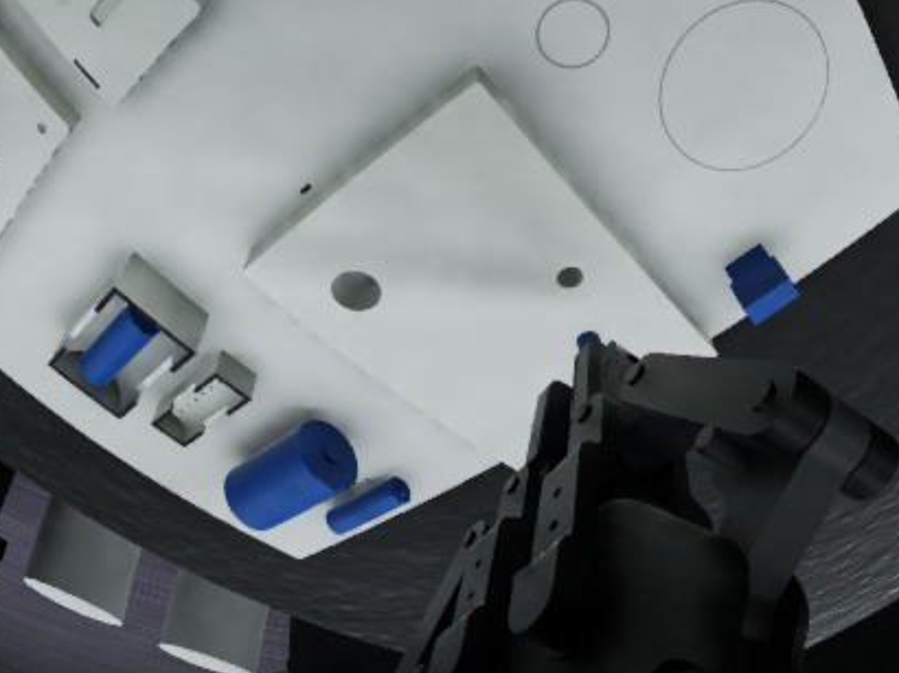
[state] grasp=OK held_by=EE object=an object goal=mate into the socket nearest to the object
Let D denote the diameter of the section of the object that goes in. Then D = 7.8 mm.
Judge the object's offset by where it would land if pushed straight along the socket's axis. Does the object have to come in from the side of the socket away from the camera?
Yes
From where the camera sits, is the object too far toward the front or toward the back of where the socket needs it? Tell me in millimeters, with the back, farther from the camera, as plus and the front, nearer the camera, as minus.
+10.0 mm
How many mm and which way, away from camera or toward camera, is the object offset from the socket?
10.0 mm away from the camera.
